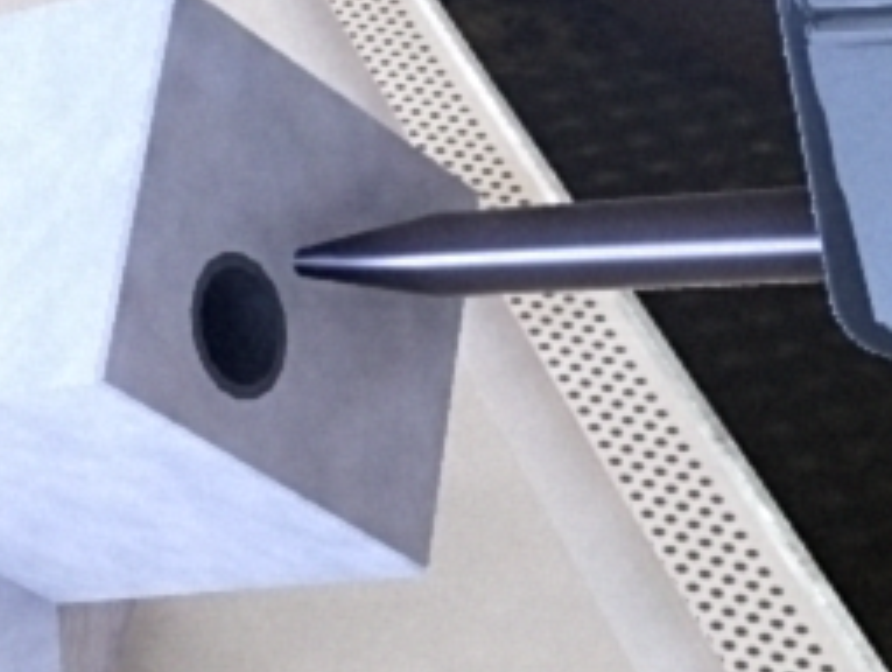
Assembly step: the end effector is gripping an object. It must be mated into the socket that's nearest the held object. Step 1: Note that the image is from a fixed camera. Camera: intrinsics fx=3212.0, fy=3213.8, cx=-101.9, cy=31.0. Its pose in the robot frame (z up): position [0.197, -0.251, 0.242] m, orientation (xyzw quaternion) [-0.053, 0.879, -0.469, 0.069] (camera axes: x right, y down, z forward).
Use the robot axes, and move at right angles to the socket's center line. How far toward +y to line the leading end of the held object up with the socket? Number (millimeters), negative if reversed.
7
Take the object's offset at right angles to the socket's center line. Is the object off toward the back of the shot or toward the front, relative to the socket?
Toward the back
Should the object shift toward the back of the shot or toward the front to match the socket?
Toward the front
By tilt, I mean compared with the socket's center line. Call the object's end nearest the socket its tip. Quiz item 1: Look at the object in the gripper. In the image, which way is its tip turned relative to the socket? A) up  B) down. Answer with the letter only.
A
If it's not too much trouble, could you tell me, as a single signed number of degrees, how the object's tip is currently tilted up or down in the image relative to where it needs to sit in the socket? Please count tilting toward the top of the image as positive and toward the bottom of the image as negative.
+5°
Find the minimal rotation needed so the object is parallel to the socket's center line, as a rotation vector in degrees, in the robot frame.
[3, 3, 3]
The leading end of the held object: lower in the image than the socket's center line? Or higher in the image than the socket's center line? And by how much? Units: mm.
Higher, 4 mm
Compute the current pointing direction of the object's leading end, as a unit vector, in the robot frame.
[0.81, -0.41, -0.42]
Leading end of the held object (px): (302, 262)
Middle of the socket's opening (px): (239, 325)
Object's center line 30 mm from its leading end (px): (677, 242)
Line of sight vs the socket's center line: 51°
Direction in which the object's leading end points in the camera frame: [-0.70, 0.09, 0.71]
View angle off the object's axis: 52°
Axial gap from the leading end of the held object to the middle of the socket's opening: 1 mm
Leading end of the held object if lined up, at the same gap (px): (255, 323)
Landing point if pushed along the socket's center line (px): (286, 265)
